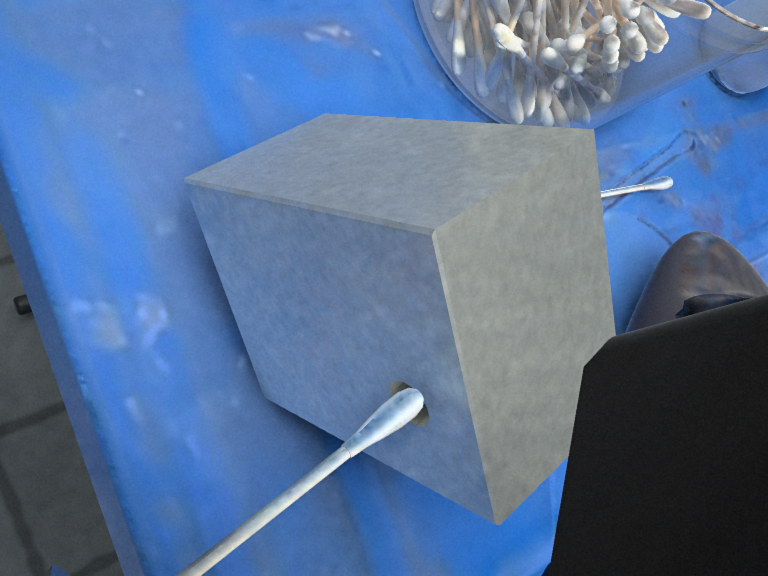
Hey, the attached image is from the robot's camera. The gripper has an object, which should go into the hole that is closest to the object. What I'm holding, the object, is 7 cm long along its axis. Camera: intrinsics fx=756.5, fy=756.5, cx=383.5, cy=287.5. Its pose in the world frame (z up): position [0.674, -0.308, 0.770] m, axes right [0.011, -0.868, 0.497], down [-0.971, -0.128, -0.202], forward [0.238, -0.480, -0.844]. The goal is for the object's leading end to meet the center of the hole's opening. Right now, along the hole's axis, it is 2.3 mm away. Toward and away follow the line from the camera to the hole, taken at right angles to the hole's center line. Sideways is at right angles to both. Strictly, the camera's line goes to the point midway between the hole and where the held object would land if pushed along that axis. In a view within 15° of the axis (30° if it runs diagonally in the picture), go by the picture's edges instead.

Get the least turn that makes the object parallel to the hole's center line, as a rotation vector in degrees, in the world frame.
[3, 2, -1]
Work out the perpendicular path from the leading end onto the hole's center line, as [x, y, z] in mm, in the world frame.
[-2.1, -1.5, -8.5]
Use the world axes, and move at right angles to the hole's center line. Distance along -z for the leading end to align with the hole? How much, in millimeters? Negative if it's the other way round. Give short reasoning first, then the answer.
Move toward the bottom of the picture ≈ 0.2 mm, along [-0.78, -0.56, 0.26]
Move to the far side ≈ 8.9 mm, along [-0.21, -0.16, -0.96]
z: 0.2 × 0.26 + 8.9 × -0.96 = -8.5 mm
Answer: 8.5
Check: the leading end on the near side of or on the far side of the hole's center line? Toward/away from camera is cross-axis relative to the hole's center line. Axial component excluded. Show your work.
Leading end at (419, 394), hole at (409, 403)
Gap along the axis ≈ 2.3 mm
Pushed straight in, it lands at (429, 386)
Its miss has a component of 27.3 px to the near side
Scale that way ≈ 3.06 px/mm
Offset = 27.3 / 3.06 = 8.9 mm
Answer: Near side
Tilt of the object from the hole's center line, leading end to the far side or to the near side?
Near side
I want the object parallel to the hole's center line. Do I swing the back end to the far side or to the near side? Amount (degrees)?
4° to the near side
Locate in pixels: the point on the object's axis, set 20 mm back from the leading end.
(319, 473)
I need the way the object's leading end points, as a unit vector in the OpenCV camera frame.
[0.73, -0.49, 0.47]
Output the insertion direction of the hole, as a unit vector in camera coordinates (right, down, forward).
[0.71, -0.47, 0.53]
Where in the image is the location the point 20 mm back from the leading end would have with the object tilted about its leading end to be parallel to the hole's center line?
(321, 471)
